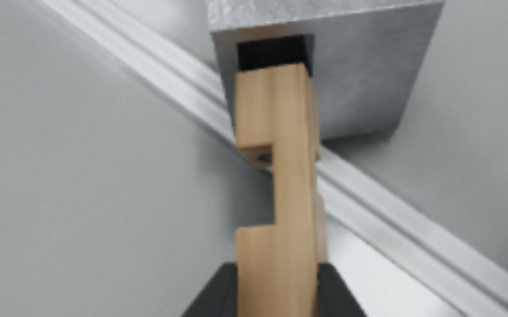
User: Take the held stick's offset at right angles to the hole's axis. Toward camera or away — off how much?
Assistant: 5 mm away from the camera.

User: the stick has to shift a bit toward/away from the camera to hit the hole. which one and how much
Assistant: toward, 5 mm

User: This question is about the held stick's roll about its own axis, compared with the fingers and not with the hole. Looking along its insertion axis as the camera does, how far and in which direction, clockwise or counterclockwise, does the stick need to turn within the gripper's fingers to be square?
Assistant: It needs to turn 13.3° clockwise in the fingers.

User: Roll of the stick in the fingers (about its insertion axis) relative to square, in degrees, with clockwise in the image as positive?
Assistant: -13.3°

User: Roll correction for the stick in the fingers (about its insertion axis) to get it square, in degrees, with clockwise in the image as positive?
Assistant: 13.3°

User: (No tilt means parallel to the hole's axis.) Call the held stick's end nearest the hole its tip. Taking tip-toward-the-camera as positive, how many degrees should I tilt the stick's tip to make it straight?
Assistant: -6.2 degrees

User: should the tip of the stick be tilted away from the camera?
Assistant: yes

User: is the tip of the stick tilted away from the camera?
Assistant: no

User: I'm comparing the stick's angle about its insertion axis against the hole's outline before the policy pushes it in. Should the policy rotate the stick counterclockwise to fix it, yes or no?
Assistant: No.

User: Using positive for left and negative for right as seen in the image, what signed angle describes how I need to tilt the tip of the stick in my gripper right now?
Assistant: 6.8°

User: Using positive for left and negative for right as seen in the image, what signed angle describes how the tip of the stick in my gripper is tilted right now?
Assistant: -6.8°

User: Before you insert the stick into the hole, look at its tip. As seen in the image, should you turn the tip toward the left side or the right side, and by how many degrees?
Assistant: The left side, 6.8 degrees
